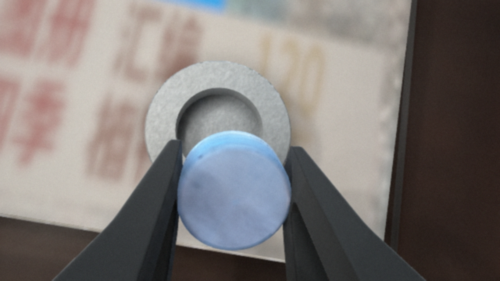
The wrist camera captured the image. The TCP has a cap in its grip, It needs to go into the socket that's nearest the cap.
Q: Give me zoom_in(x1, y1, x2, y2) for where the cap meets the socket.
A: zoom_in(100, 11, 370, 281)
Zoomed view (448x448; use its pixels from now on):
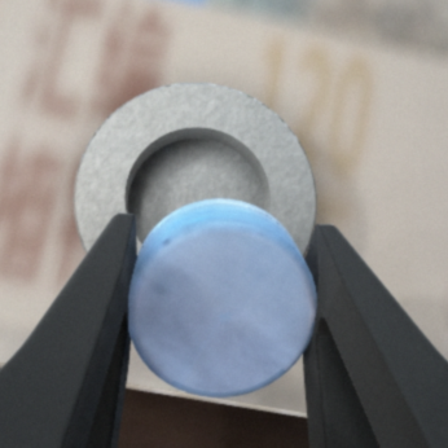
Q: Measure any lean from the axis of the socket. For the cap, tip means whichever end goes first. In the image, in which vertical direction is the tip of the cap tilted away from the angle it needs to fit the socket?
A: Up
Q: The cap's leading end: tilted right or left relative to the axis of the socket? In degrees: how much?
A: 1° right
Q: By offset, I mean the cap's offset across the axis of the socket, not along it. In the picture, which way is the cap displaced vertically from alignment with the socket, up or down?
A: Down
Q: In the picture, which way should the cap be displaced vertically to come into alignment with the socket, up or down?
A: Up
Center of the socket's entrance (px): (199, 197)
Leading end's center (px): (219, 279)
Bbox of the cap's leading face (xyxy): [134, 197, 301, 354]
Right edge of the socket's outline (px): (270, 199)
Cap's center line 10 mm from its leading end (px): (222, 301)
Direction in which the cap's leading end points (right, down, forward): [-0.10, -0.26, 0.96]
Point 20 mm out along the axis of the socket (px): (204, 178)
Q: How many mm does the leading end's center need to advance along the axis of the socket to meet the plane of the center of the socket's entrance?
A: Hard to tell when looking along the axis: roughly 26 to 40 mm. A look from the side would settle it.
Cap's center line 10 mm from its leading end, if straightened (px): (224, 276)
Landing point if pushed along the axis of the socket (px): (207, 285)
